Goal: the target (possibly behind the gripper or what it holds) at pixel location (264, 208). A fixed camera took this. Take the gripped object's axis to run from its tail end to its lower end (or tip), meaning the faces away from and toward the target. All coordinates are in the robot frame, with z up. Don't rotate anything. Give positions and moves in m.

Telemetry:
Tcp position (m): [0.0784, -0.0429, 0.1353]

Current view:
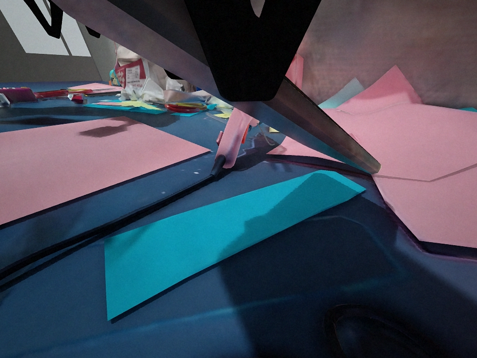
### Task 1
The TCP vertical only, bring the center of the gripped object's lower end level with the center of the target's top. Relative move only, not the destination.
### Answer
[0.0000, 0.0000, -0.0660]
